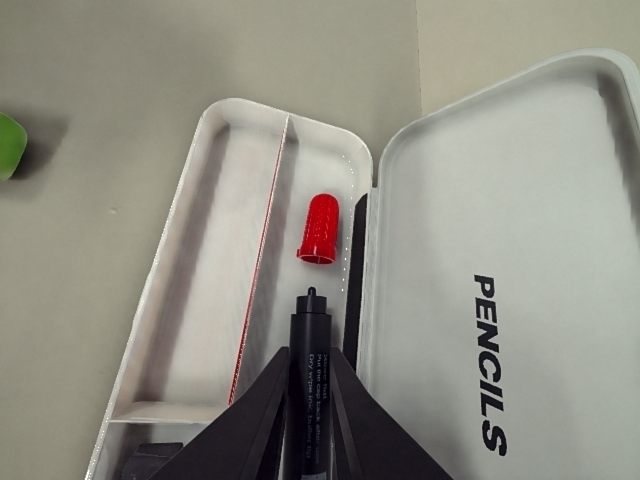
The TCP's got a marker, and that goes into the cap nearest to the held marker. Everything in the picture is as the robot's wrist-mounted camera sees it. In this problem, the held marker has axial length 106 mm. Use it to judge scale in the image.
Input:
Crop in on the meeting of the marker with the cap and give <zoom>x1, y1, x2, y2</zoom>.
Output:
<zoom>190, 180, 390, 380</zoom>
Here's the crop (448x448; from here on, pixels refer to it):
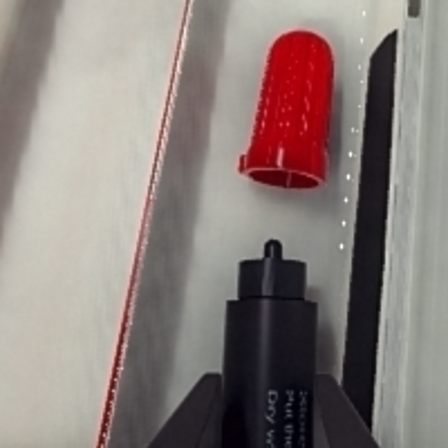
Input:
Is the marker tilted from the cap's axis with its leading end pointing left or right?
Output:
Left
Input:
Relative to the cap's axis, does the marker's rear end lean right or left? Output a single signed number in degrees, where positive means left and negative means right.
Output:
-6
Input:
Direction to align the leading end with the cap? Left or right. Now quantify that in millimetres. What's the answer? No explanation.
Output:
Right, 0.4 mm
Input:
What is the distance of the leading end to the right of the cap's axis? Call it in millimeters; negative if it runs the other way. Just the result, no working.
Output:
-0.4
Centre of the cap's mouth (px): (283, 179)
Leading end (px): (273, 238)
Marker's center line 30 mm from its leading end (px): (268, 400)
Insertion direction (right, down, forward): [0.13, -0.94, 0.30]
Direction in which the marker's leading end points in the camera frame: [0.02, -0.94, 0.34]
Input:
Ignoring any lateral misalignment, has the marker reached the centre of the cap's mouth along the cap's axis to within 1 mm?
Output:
No
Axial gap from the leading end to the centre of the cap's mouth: 13.0 mm
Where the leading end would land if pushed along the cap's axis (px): (282, 176)
